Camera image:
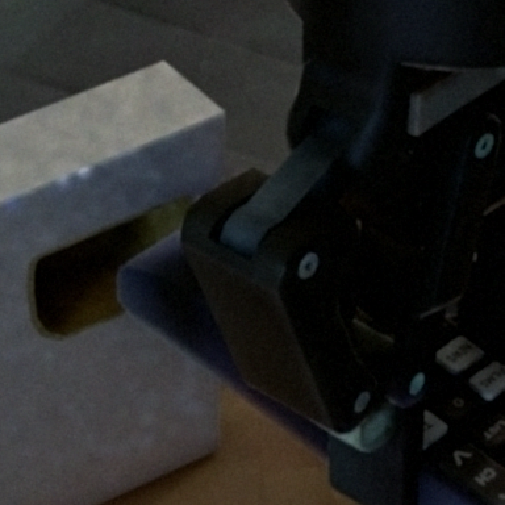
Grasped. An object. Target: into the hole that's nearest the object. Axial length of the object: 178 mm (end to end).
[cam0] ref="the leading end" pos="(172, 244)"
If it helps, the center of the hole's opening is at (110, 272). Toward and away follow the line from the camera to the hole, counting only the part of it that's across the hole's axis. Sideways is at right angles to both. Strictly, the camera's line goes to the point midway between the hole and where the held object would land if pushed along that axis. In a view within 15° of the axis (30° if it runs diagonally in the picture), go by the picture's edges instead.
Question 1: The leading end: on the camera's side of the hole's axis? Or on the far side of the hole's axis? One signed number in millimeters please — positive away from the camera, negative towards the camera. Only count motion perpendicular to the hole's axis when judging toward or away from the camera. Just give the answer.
+4.8

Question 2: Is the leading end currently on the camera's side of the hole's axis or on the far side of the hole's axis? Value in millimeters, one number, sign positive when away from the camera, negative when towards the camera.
+4.8

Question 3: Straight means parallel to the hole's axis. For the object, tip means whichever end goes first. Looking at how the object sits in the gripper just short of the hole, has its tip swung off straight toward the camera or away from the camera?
Its tip has swung 13.2° toward the camera.

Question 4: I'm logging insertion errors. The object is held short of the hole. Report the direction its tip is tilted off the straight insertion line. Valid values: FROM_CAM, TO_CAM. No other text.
TO_CAM

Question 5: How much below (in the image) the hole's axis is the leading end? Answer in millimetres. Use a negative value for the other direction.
-15.7

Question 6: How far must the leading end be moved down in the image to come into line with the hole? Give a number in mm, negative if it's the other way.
+15.7
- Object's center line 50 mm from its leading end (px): (321, 355)
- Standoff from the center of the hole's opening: 4.5 mm
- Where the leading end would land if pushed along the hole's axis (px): (162, 235)
